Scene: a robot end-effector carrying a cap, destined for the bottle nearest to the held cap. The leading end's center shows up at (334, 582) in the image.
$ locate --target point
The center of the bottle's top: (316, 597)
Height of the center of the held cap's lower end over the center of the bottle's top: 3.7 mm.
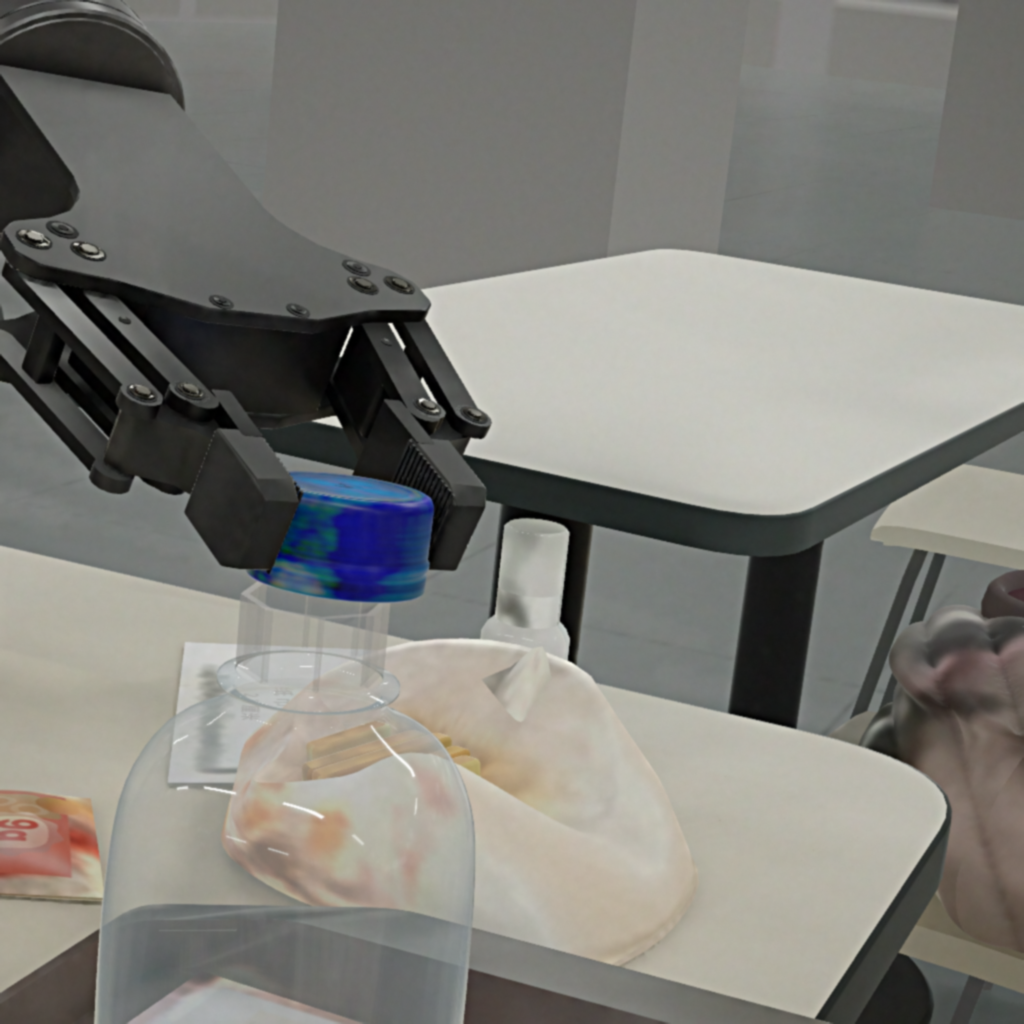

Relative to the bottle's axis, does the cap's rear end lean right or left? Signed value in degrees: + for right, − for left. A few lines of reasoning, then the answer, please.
Leading end at (334, 582)
10 mm back along its center line: (342, 526)
If it were straight, that would be at (339, 527)
The difference has a component of 2.7 px right
At about 5.78 px/mm, that's 2.7 / 5.78 = 0.5 mm
Its rear end leans asin(0.5 / 10) = 3° that way, so its leading end points left
Answer: 3
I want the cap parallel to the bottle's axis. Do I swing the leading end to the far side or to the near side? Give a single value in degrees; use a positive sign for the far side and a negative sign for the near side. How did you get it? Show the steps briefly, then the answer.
Leading end at (334, 582)
10 mm back along its center line: (342, 526)
If it were straight, that would be at (339, 527)
The difference has a component of 1.2 px to the far side
At about 1.44 px/mm, that's 1.2 / 1.44 = 0.8 mm
Its rear end leans asin(0.8 / 10) = 5° that way, so its leading end points to the near side
Answer: 5
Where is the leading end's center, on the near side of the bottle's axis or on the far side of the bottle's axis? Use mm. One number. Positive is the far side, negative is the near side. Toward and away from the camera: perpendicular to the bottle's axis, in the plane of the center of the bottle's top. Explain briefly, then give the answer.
Leading end at (334, 582), bottle at (316, 597)
Gap along the axis ≈ 3.7 mm
Pushed straight on, it lands at (333, 602)
Its miss has a component of 3.9 px to the near side
Scale that way ≈ 1.61 px/mm
Offset = 3.9 / 1.61 = 2.4 mm
Answer: -2.4
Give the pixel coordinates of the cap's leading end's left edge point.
(244, 571)
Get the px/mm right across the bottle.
5.7
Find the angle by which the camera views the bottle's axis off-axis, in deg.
74
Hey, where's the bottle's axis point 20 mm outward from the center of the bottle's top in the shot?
(325, 486)
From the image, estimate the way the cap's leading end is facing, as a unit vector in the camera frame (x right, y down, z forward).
[-0.14, 0.98, 0.15]
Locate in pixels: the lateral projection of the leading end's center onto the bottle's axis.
(317, 577)
